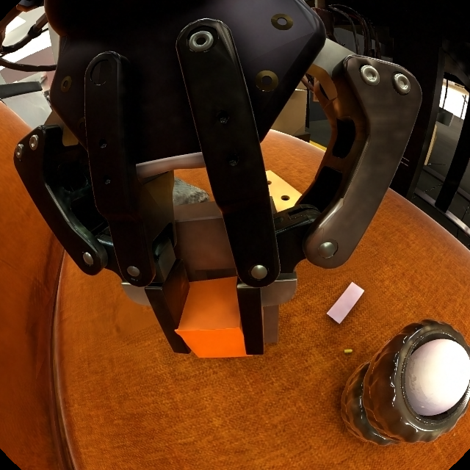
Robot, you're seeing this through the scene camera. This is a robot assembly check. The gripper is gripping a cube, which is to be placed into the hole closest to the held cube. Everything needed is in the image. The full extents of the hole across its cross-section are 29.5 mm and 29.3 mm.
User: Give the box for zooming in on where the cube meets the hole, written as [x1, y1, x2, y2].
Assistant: [130, 230, 270, 370]
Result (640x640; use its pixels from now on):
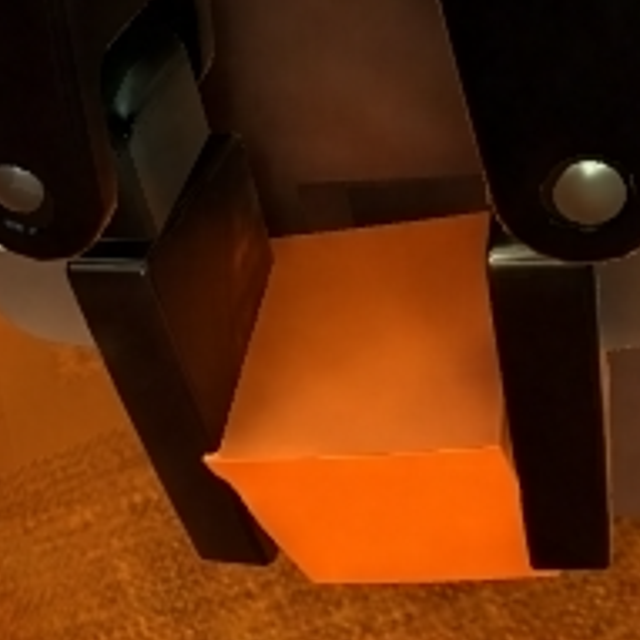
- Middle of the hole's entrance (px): (462, 291)
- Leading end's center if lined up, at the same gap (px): (460, 305)
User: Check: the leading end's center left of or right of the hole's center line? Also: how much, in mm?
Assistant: Left, 4 mm
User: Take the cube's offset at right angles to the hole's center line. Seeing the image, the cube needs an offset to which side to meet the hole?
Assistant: The right
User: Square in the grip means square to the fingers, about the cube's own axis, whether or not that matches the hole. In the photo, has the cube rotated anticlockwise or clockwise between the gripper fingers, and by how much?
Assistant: It has rotated 6.9° anticlockwise between the fingers.
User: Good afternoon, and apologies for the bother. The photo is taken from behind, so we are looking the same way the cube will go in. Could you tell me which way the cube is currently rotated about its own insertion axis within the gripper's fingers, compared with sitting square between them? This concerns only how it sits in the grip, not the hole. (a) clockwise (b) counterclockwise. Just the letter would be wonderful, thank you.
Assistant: b
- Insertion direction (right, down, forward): [0.07, -0.44, 0.89]
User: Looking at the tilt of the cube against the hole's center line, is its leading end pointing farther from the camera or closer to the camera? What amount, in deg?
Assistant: Closer, 8.5 deg
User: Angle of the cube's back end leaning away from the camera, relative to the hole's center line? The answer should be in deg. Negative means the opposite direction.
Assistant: 8.5
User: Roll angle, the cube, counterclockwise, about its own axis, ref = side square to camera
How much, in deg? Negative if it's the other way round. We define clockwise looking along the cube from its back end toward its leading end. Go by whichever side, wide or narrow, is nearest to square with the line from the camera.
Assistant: 20.9
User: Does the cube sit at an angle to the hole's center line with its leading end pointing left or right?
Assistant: Left
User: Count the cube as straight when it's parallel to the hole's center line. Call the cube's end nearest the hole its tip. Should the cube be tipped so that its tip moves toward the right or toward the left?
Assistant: Its tip should move toward the right.
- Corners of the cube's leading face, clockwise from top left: (260, 238), (511, 206), (563, 363), (346, 384)
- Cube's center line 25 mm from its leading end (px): (392, 524)
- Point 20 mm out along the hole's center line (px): (443, 439)
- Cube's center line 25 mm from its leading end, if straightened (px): (385, 502)
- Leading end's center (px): (419, 306)
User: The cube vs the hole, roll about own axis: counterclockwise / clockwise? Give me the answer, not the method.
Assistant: Counterclockwise
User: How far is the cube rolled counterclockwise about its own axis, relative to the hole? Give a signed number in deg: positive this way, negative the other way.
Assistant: 6.8
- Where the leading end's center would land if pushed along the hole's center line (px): (421, 292)
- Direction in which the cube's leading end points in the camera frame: [0.05, -0.57, 0.82]
